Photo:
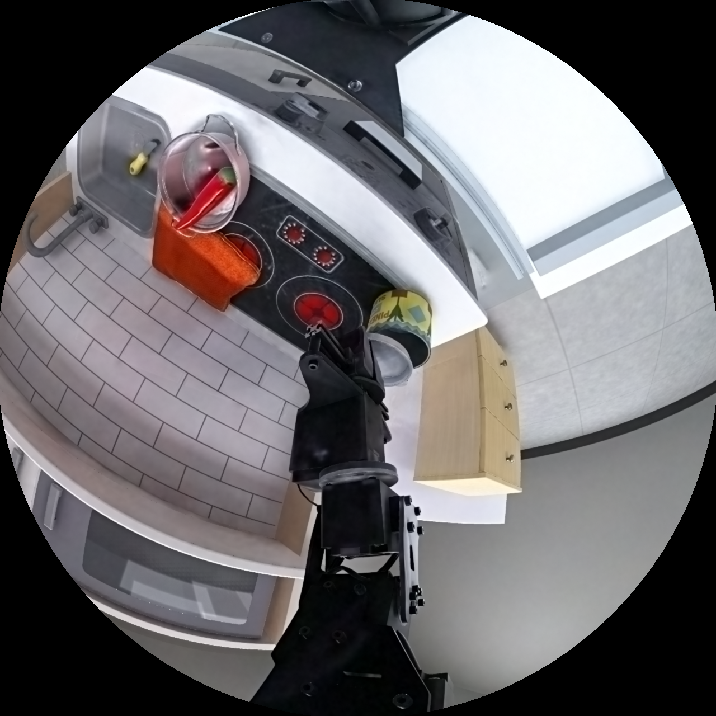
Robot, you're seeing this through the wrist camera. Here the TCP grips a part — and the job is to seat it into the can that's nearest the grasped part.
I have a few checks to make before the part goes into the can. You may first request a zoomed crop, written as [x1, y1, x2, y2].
[300, 260, 460, 420]
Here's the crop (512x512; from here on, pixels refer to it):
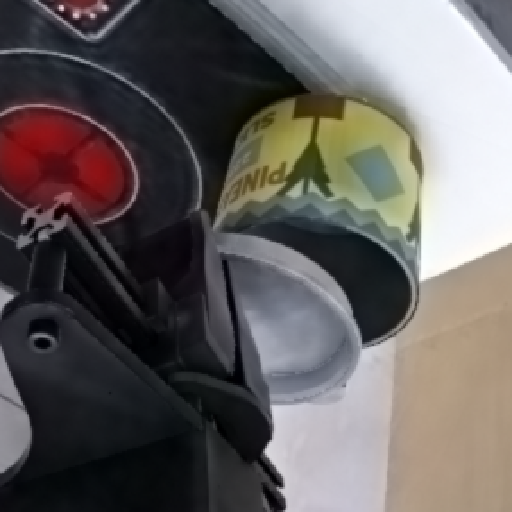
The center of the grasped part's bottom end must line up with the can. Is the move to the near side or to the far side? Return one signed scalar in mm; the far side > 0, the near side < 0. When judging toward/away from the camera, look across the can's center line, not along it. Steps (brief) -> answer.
Leading end at [246, 308], can at [309, 291]
Gap along the axis ≈ 16.2 mm
Pushed straight in, it lands at [256, 262]
Its miss has a component of 18.3 px to the near side
Scale that way ≈ 2.18 px/mm
Offset = 18.3 / 2.18 = 8.4 mm
Final answer: 8.4
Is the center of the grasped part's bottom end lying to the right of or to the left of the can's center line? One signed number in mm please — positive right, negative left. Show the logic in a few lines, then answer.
Leading end at [246, 308], can at [309, 291]
Gap along the axis ≈ 16.2 mm
Pushed straight in, it lands at [256, 262]
Its miss has a component of 57.5 px left
Scale that way ≈ 3.52 px/mm
Offset = 57.5 / 3.52 = 16.3 mm
Final answer: -16.3
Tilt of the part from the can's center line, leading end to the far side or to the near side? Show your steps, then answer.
Leading end at [246, 308]
10 mm back along its center line: [237, 337]
If it were straight, that would be at [239, 339]
The difference has a component of 0.7 px to the near side
At about 2.11 px/mm, that's 0.7 / 2.11 = 0.3 mm
Its back end leans asin(0.3 / 10) = 2° that way, so its leading end points to the far side
Final answer: far side
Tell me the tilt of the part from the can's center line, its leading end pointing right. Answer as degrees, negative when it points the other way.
3
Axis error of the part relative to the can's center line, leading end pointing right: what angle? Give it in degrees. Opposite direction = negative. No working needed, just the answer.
3
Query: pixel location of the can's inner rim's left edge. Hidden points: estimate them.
[208, 272]
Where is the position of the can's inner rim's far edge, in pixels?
[296, 346]
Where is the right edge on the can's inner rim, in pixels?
[408, 310]
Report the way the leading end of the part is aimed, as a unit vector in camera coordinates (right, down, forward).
[0.27, -0.77, 0.58]
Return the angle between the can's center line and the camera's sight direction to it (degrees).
53°
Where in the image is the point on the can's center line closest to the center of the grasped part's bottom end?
[301, 337]
